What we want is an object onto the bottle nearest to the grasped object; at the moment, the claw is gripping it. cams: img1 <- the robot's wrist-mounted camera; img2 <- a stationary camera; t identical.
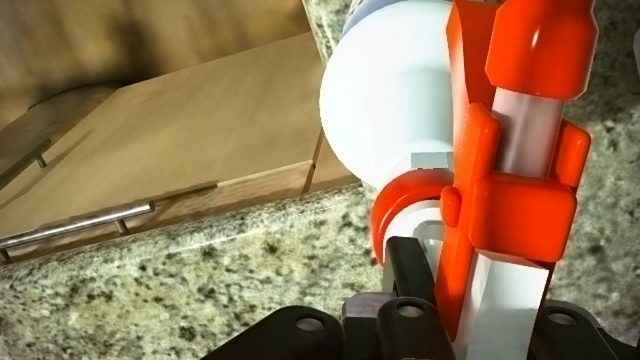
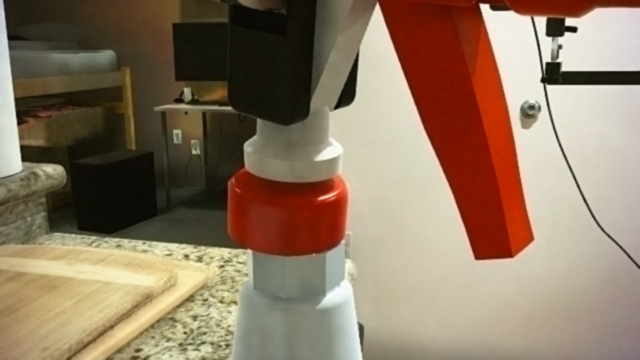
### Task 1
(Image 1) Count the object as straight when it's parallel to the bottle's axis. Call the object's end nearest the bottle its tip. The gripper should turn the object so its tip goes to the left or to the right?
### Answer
So the tip goes to the right.

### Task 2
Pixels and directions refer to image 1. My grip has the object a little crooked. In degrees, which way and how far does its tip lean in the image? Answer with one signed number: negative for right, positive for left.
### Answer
6°

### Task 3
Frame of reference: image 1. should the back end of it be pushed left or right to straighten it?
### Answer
left

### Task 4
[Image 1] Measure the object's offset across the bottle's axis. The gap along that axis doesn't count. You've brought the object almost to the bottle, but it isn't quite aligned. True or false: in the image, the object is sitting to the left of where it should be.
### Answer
True

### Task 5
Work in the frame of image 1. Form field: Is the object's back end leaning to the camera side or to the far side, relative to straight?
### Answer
The back end leans 6° to the camera side.

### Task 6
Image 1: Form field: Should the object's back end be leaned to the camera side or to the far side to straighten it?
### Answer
The back end should be leaned 6° to the far side.

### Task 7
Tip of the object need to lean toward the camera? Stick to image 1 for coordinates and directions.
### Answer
Yes

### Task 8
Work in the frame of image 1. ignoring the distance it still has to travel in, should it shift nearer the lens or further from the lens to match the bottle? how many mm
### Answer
nearer the lens, 3 mm

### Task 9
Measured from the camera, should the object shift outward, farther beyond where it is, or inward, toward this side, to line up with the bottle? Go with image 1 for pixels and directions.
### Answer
Inward

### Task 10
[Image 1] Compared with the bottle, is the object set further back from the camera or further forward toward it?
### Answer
Further back
